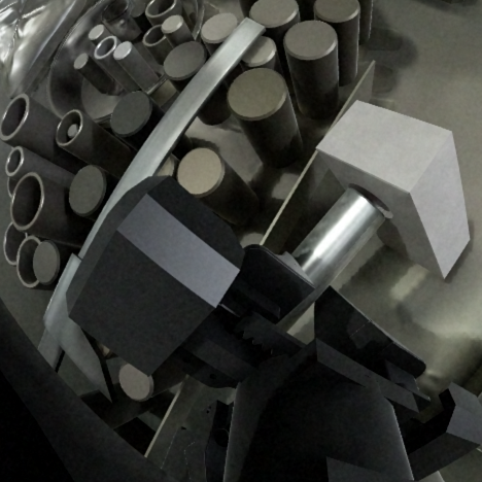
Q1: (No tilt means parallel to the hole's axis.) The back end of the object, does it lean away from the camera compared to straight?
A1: Yes
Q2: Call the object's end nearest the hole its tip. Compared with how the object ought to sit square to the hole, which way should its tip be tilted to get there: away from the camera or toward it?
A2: Away from the camera
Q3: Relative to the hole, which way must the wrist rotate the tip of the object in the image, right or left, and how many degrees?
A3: Left, 3 degrees
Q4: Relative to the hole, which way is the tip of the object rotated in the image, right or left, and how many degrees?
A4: Right, 3 degrees
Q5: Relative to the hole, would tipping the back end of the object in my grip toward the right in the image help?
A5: Yes
